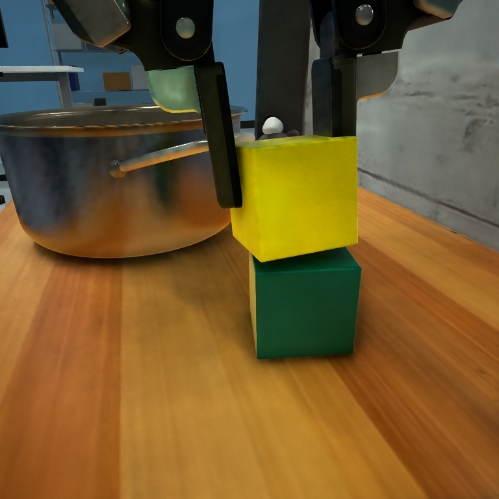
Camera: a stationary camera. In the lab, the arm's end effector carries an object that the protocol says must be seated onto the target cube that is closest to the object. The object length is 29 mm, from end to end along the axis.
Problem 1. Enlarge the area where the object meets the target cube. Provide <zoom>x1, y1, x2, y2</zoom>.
<zoom>220, 70, 450, 300</zoom>
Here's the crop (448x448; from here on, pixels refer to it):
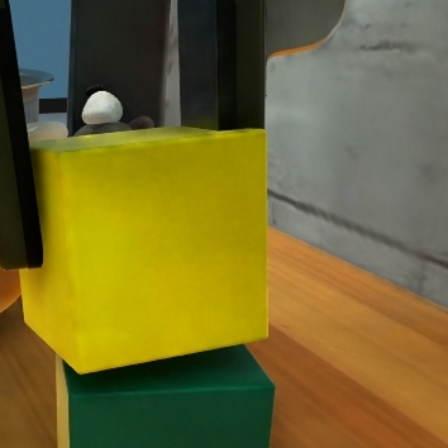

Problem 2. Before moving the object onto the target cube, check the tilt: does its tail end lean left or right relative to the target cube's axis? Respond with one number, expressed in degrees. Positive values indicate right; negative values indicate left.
-4.4

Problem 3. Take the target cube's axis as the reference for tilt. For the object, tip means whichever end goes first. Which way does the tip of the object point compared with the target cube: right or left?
Right

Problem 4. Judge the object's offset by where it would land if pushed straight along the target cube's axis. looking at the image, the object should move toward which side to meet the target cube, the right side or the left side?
the right side

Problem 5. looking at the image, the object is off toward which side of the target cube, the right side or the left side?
the left side

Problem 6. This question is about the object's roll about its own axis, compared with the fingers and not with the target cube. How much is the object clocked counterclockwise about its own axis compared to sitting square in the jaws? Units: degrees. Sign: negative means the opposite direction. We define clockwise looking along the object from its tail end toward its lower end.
11.1

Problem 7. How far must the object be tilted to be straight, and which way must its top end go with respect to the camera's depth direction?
4.6 degrees, top end toward the camera

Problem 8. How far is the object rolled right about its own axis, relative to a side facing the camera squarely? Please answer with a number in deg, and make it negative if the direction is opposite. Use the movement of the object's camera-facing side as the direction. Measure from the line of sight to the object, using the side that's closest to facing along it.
21.5

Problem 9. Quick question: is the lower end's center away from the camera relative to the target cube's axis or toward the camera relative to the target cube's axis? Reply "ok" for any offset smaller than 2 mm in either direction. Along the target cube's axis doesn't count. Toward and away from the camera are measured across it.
ok

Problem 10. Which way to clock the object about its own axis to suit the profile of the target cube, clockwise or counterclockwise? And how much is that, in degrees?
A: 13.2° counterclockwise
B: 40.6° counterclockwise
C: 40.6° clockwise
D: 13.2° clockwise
D
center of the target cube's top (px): (154, 348)
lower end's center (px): (137, 331)
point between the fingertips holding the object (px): (117, 246)
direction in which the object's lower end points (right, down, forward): [0.09, 0.95, 0.31]
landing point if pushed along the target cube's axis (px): (136, 347)
